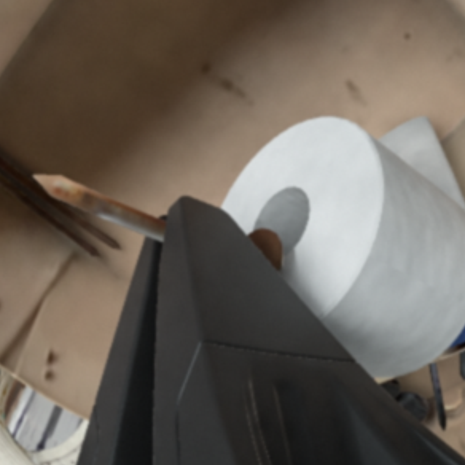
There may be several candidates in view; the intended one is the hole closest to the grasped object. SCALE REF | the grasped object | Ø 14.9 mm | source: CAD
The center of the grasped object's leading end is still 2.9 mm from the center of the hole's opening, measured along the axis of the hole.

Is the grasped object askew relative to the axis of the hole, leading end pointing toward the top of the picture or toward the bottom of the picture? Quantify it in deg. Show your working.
Leading end at (260, 267)
30 mm back along its center line: (119, 213)
If it were straight, that would be at (123, 202)
The difference has a component of 11.8 px toward the bottom of the picture
At about 6.07 px/mm, that's 11.8 / 6.07 = 1.9 mm
Its back end leans asin(1.9 / 30) = 4° that way, so its leading end points toward the top of the picture
Final answer: 4° up

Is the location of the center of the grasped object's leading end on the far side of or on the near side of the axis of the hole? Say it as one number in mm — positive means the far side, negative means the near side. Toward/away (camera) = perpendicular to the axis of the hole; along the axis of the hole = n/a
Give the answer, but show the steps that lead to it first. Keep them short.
Leading end at (260, 267), hole at (279, 223)
Gap along the axis ≈ 2.9 mm
Pushed straight in, it lands at (271, 272)
Its miss has a component of 14.3 px to the near side
Scale that way ≈ 3.03 px/mm
Offset = 14.3 / 3.03 = 4.7 mm
Final answer: -4.7
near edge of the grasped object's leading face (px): (282, 280)
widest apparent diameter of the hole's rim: 82 px
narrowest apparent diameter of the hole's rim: 49 px
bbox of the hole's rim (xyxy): [251, 186, 310, 262]
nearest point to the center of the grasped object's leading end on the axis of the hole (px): (269, 218)
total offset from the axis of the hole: 10.6 mm
